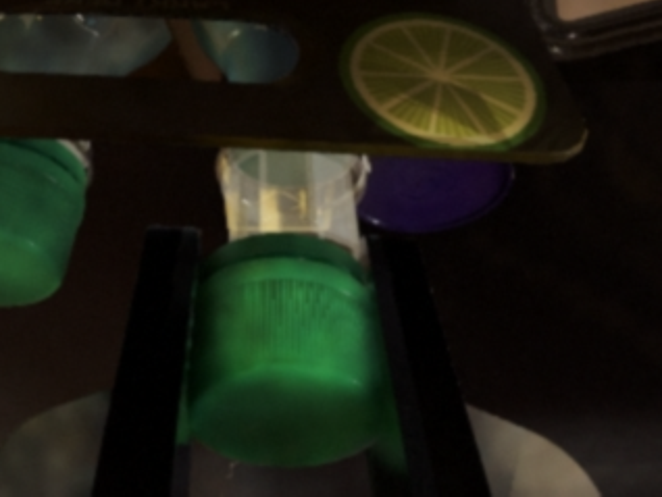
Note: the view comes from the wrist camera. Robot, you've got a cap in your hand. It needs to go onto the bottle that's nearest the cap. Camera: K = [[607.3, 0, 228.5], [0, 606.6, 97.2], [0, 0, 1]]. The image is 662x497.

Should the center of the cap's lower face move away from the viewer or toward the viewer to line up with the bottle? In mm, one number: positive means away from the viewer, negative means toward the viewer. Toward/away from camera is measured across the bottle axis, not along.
1.8
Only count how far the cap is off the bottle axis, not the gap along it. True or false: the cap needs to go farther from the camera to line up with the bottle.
True
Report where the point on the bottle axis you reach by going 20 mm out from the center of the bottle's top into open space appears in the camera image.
(302, 404)
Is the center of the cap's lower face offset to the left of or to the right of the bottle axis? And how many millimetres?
2.5 mm left
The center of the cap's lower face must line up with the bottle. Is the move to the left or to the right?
right
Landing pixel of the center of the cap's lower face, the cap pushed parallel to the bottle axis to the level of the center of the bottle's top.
(279, 258)
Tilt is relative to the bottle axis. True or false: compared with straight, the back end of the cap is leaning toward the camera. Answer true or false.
true
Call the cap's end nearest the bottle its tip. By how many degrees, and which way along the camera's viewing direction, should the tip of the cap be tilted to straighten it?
8° toward the camera
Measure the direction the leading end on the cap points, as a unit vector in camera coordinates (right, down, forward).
[0.04, -0.60, 0.80]
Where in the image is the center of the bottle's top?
(296, 263)
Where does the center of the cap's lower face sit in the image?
(280, 289)
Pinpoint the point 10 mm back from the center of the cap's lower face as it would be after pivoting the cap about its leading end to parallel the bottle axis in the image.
(281, 359)
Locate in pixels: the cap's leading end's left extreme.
(194, 290)
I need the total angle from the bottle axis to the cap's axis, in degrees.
8
